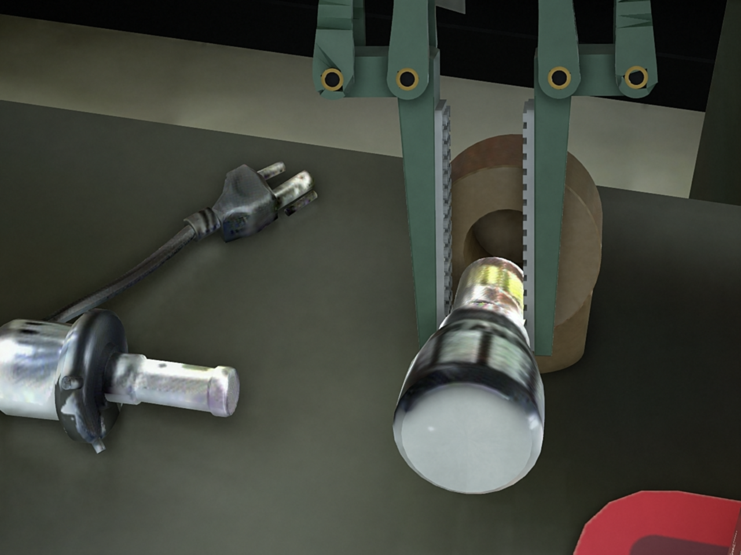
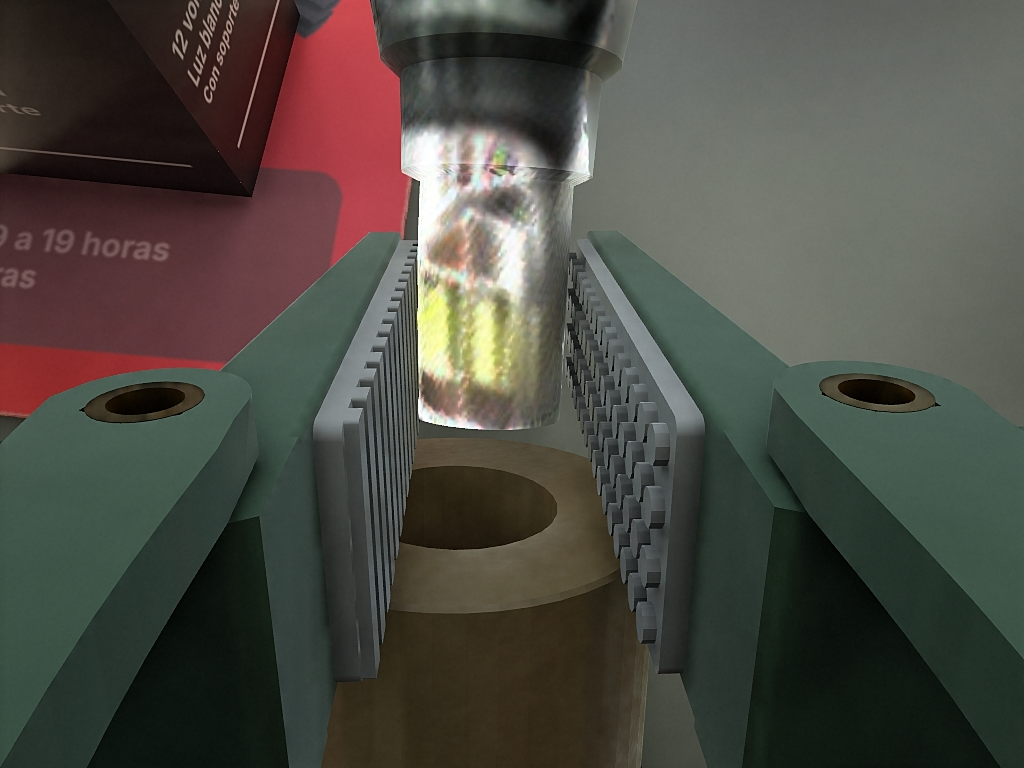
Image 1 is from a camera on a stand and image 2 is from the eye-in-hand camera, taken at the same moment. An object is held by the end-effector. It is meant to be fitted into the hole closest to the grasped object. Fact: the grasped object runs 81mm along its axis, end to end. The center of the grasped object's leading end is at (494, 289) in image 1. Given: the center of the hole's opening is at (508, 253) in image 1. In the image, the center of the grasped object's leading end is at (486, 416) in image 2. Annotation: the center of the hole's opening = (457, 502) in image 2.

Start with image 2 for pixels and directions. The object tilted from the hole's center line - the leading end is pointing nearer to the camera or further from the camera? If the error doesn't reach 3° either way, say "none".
nearer

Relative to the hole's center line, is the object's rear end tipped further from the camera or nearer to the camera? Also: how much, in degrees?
8° further

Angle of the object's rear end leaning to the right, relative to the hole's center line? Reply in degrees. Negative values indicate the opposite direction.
+1

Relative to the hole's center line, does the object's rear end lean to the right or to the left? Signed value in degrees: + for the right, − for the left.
+1

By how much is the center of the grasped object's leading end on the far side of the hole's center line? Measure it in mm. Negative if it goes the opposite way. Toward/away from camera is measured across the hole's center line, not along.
+7.5

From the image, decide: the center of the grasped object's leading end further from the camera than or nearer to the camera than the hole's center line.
further
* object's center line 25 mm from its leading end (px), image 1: (486, 330)
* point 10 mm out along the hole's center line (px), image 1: (506, 264)
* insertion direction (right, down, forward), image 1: [0.13, -0.32, 0.94]
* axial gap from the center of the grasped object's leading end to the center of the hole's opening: 9.7 mm
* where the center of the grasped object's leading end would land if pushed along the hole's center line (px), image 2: (485, 481)
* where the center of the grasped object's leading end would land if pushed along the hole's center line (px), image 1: (496, 278)
